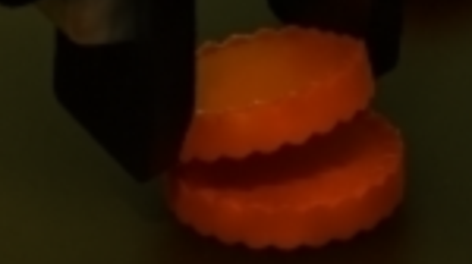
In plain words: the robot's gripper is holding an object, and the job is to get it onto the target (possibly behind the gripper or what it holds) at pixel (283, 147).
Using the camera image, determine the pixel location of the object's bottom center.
[258, 116]

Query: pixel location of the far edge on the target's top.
[281, 89]

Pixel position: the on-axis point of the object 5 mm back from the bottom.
[249, 81]

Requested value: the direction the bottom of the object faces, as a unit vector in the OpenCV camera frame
[0.24, 0.93, 0.27]

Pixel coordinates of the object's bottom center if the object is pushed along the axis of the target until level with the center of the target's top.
[259, 150]

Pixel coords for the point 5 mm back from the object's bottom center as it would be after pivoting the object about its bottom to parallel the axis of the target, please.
[257, 83]

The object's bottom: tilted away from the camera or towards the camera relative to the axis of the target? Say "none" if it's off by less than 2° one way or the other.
towards

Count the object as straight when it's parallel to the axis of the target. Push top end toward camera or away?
toward

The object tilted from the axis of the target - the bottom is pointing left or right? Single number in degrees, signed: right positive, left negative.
11.2

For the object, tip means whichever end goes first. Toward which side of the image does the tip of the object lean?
Right
